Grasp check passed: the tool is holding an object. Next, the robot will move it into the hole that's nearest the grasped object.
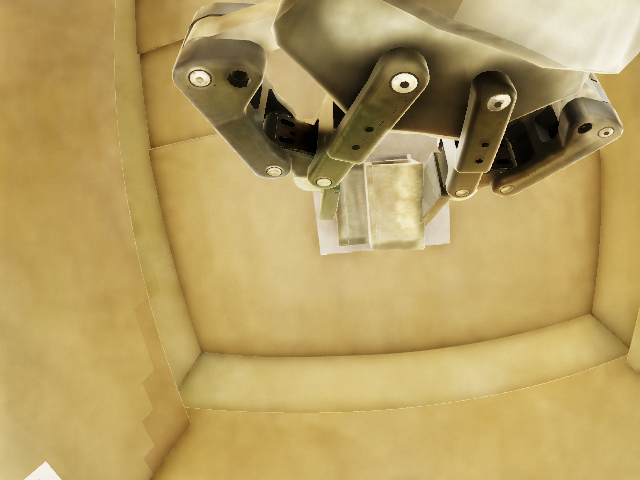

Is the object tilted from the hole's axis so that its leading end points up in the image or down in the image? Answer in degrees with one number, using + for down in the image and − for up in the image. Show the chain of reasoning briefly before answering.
Leading end at (375, 202)
10 mm back along its center line: (378, 207)
If it were straight, that would be at (376, 205)
The difference has a component of 1.4 px down in the image
At about 1.99 px/mm, that's 1.4 / 1.99 = 0.7 mm
Its rear end leans asin(0.7 / 10) = 4° that way, so its leading end points up in the image
Answer: -4
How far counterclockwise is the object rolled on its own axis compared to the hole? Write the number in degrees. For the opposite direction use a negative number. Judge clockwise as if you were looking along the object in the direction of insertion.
-1
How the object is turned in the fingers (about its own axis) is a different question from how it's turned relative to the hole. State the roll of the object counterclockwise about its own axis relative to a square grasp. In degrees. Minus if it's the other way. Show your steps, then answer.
Across its leading end, its midline runs from (335, 206) to (413, 198)
Square in the fingers, that would run from (334, 199) to (413, 204)
So it's rolled about 10° counterclockwise
Answer: +10
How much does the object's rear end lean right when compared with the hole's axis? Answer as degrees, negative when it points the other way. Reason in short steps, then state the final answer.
Leading end at (375, 202)
10 mm back along its center line: (378, 207)
If it were straight, that would be at (376, 205)
The difference has a component of 1.9 px right
At about 2.01 px/mm, that's 1.9 / 2.01 = 0.9 mm
Its rear end leans asin(0.9 / 10) = 5° that way, so its leading end points left
Answer: +5
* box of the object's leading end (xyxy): [330, 158, 414, 244]
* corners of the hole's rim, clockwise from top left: (334, 160), (410, 153), (415, 229), (342, 235)
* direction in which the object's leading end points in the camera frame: [0.00, -0.35, 0.94]
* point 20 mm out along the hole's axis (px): (379, 201)
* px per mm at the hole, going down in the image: 1.7
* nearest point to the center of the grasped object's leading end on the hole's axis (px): (379, 200)
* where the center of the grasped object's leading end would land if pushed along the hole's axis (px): (372, 196)
